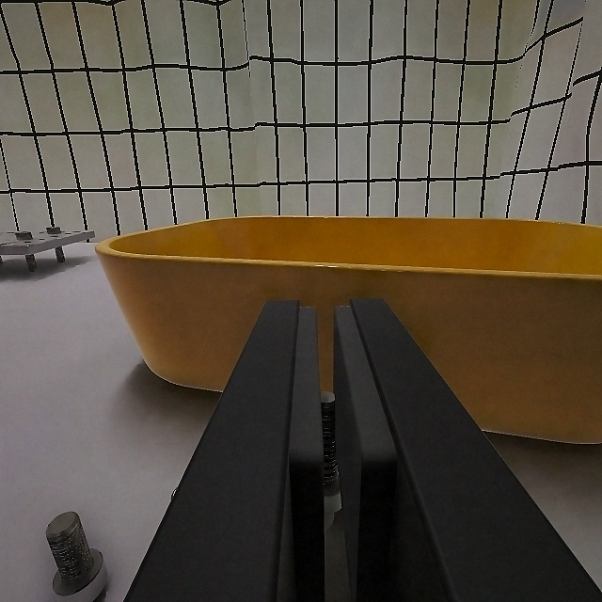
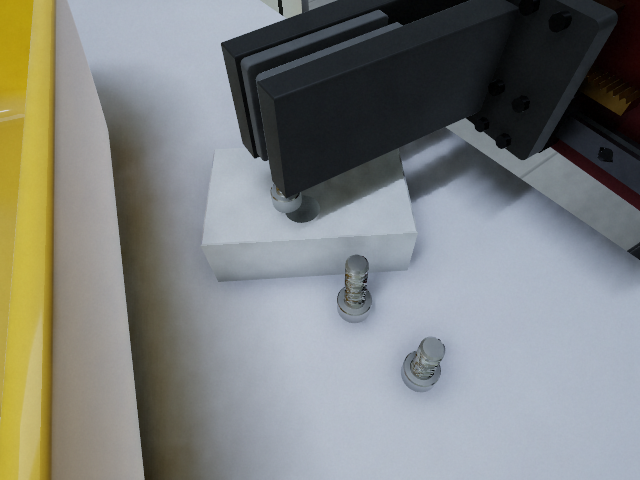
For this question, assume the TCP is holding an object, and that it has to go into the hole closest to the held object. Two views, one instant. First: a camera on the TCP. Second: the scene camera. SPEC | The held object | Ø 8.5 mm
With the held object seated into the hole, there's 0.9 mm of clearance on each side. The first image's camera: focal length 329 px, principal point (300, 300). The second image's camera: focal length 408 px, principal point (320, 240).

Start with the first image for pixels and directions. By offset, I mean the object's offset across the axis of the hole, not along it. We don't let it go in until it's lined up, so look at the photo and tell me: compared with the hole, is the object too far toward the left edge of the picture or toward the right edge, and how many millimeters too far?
Toward the right edge, 3.6 mm

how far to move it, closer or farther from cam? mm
closer, 2.9 mm
